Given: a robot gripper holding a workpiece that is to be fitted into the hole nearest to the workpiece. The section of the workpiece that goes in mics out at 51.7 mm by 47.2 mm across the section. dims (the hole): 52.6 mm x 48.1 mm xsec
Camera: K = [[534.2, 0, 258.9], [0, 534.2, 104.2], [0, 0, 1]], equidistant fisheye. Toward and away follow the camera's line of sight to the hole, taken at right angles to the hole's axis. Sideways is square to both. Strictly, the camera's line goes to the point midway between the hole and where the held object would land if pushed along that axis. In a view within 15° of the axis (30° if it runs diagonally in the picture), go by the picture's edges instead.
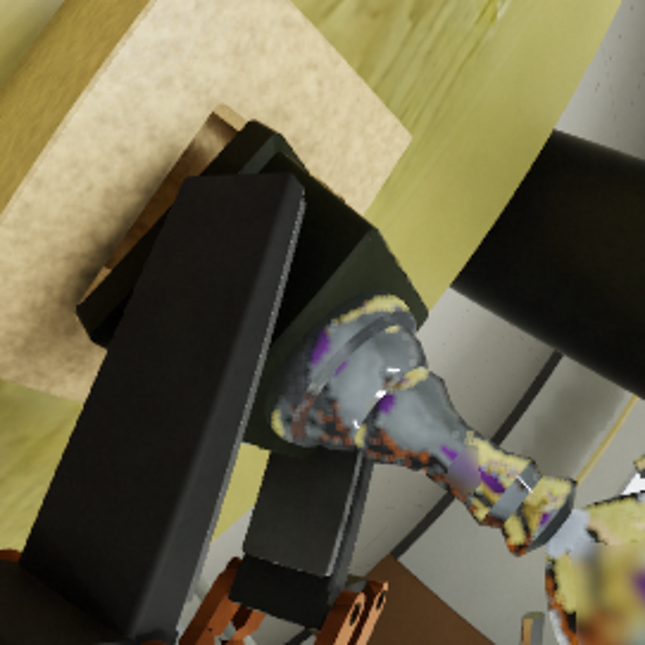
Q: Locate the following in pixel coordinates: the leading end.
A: (225, 269)
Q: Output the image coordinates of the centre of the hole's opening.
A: (224, 254)
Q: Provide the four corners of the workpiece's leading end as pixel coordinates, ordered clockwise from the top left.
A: (253, 115), (339, 230), (204, 383), (71, 314)
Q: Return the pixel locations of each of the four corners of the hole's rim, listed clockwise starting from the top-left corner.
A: (220, 99), (347, 200), (228, 366), (72, 312)
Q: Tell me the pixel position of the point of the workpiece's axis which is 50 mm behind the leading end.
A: (400, 417)
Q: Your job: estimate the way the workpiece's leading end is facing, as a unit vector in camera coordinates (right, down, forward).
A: [-0.60, -0.30, 0.74]
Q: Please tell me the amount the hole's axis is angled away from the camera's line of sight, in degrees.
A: 43°
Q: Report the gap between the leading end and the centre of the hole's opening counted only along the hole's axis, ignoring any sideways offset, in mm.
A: 4 mm
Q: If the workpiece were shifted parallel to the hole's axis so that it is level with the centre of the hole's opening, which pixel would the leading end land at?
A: (216, 261)
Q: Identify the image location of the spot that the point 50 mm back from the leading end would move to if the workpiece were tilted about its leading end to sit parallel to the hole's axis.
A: (387, 418)
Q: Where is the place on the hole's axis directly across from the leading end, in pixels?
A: (233, 262)
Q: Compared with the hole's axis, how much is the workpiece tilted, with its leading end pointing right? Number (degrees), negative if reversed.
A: -2
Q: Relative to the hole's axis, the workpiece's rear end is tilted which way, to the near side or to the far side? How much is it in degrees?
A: far side, 5°
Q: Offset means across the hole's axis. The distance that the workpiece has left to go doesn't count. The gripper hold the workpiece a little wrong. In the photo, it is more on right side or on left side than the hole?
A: Left side
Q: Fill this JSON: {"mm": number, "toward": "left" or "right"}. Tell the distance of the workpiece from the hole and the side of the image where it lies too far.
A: {"mm": 2, "toward": "left"}
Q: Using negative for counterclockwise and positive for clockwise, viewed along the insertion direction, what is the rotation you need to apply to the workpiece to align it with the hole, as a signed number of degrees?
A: -10°
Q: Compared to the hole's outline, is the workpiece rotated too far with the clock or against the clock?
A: with
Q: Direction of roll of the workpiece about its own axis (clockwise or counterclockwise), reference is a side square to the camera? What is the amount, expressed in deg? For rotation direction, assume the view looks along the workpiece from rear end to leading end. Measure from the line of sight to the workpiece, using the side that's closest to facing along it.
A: counterclockwise, 2°
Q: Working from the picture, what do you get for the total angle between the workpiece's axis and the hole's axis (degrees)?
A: 5°
